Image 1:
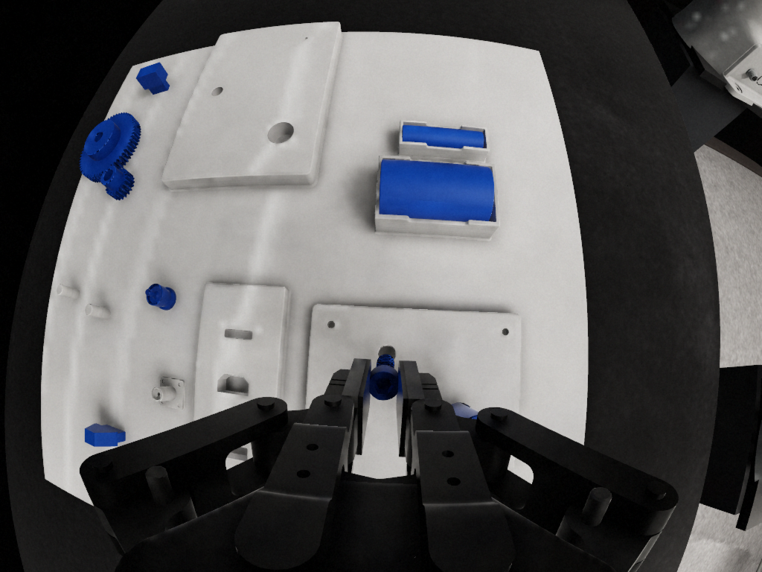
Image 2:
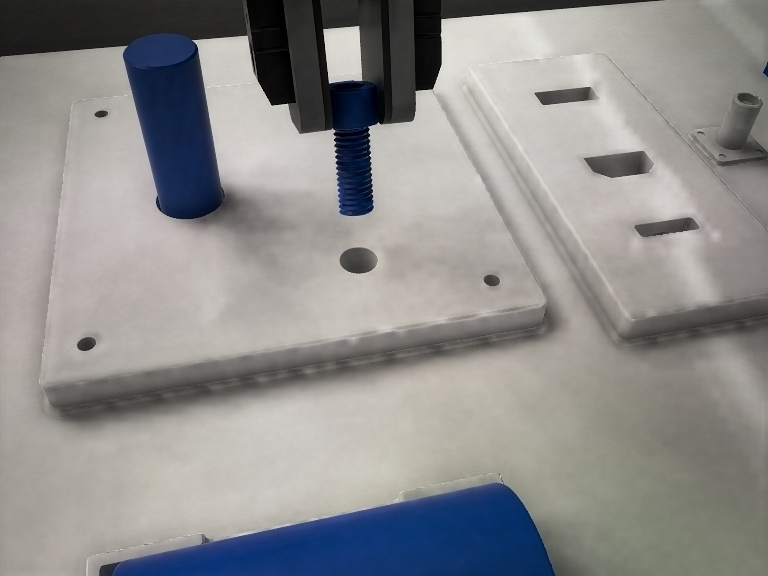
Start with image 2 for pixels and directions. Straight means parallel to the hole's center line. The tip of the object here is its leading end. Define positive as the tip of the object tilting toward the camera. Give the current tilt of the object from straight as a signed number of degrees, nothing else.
19.9
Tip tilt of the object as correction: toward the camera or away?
As correction, the tip should be tilted 19.9° away from the camera.
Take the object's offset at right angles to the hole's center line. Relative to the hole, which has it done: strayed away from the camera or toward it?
away
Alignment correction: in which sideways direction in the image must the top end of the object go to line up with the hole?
Right
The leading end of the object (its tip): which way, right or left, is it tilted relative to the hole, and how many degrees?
Right, 3.4°
